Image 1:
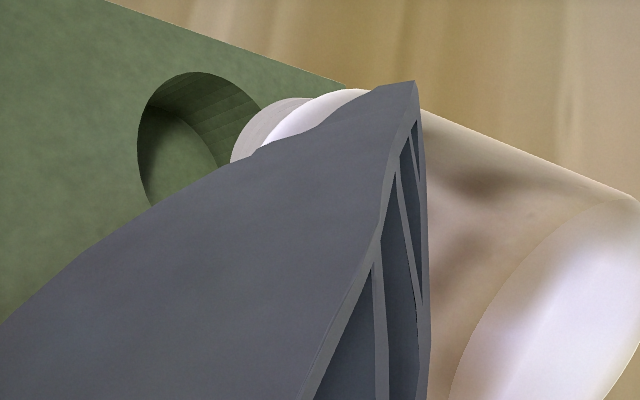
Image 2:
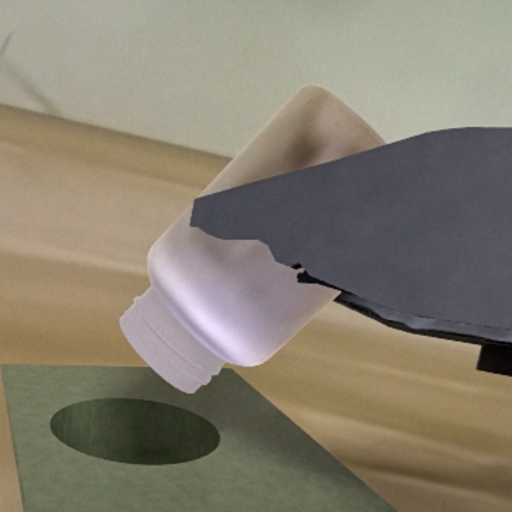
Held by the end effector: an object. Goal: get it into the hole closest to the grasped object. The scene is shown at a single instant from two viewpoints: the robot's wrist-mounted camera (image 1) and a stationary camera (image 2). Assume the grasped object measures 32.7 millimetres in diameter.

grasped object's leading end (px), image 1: (288, 161)
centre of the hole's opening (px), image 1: (222, 167)
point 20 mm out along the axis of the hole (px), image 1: (302, 139)
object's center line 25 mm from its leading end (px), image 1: (380, 222)
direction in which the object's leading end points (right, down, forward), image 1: [-0.54, -0.39, 0.75]
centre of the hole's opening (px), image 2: (135, 427)
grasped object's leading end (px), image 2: (158, 354)
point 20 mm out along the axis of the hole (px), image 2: (144, 338)
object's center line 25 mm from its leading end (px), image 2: (245, 268)
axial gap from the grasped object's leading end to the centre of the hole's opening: 16.8 mm
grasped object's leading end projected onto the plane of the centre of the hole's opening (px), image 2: (150, 428)
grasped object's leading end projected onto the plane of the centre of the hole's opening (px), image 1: (221, 183)
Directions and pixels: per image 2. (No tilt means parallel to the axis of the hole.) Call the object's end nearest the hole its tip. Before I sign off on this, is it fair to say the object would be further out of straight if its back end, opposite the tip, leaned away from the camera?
No
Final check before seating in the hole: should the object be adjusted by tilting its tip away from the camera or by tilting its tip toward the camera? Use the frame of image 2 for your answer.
It should be adjusted by tilting its tip 3° toward the camera.
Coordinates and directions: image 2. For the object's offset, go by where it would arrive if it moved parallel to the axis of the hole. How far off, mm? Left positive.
-3.1 mm
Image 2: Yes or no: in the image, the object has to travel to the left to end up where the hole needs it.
Yes
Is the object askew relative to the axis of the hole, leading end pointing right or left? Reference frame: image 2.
left
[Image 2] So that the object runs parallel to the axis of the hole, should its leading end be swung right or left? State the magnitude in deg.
38° right
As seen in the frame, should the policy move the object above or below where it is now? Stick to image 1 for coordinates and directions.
Above
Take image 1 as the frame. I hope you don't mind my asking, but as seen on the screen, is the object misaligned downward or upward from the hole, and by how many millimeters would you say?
Downward, 2.7 mm
